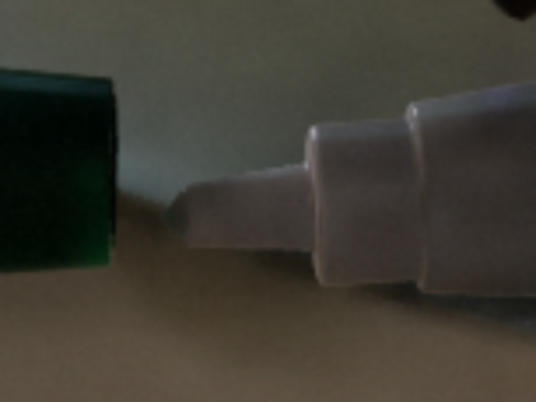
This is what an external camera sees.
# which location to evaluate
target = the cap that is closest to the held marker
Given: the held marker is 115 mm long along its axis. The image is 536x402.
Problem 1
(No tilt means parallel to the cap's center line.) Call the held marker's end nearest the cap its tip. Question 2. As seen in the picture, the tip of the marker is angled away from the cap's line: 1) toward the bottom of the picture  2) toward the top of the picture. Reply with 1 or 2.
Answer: 1
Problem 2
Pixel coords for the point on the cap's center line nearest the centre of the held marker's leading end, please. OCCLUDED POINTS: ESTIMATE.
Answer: x=162, y=173
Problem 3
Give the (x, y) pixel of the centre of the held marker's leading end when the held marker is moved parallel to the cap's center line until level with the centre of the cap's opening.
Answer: x=112, y=217
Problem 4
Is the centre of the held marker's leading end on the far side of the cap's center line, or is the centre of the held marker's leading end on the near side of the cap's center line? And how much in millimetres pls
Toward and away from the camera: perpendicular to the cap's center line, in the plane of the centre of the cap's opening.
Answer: Can't tell exactly from this view: probably between 13.0 mm to the near side and 12.0 mm to the far side. I'd look again from closer, or from another side.
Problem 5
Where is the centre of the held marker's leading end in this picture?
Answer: x=161, y=217
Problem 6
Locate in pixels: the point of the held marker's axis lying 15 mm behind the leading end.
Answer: x=350, y=203
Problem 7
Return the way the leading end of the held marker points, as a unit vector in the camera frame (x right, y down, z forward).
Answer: [-1.00, 0.07, 0.05]
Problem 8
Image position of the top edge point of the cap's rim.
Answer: x=114, y=90
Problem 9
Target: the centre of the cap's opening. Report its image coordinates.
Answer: x=113, y=173
